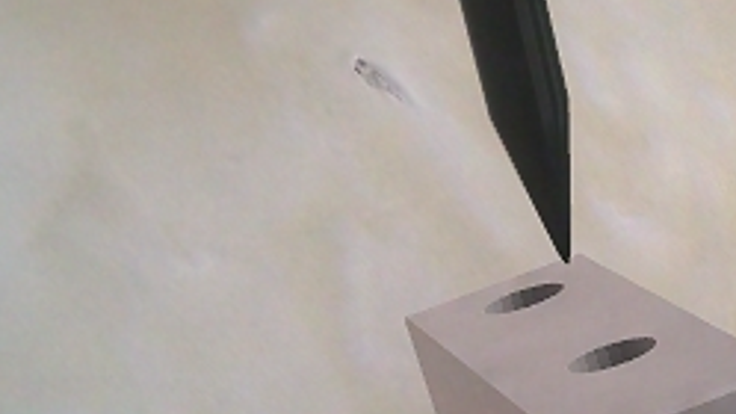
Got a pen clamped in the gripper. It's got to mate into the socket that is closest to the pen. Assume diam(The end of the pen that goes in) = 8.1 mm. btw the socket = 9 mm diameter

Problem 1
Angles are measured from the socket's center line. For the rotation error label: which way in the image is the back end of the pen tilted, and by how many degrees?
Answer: Right, 4°
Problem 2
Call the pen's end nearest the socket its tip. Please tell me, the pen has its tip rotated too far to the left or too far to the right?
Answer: Too far to the left.
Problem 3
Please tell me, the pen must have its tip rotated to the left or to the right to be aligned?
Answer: To the right.
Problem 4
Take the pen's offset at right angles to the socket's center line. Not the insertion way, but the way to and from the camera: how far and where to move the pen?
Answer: 9 mm closer to the camera
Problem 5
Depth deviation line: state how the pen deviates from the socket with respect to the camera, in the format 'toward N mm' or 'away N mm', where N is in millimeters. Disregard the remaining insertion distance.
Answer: away 9 mm
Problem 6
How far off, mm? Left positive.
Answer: 1 mm
